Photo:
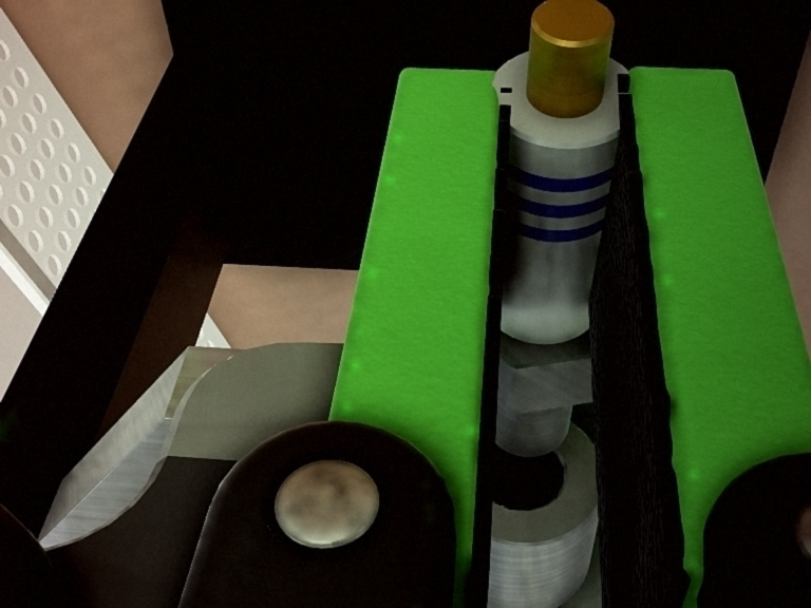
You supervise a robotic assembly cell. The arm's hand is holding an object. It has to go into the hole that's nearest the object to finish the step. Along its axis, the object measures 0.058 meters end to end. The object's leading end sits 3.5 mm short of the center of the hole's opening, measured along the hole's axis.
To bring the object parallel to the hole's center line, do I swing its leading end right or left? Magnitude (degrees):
Right, 1 degree
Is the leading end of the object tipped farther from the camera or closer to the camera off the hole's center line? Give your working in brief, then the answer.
If it were straight, the object would be seen about 39° from end-on
It's seen about 30° from end-on
Its tail end leans 39 - 30 = 9° closer to the camera, so its leading end points farther from the camera
=> Farther
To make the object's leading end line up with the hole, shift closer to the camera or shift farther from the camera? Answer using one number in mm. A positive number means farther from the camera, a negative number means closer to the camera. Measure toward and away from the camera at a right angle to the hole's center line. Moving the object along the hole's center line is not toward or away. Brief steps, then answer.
Leading end at (526, 421), hole at (520, 470)
Gap along the axis ≈ 3.5 mm
Pushed straight in, it lands at (525, 439)
Its miss has a component of 31.7 px farther from the camera
Scale that way ≈ 6.7 px/mm
Offset = 31.7 / 6.7 = 4.7 mm
=> -4.7
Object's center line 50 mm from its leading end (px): (563, 102)
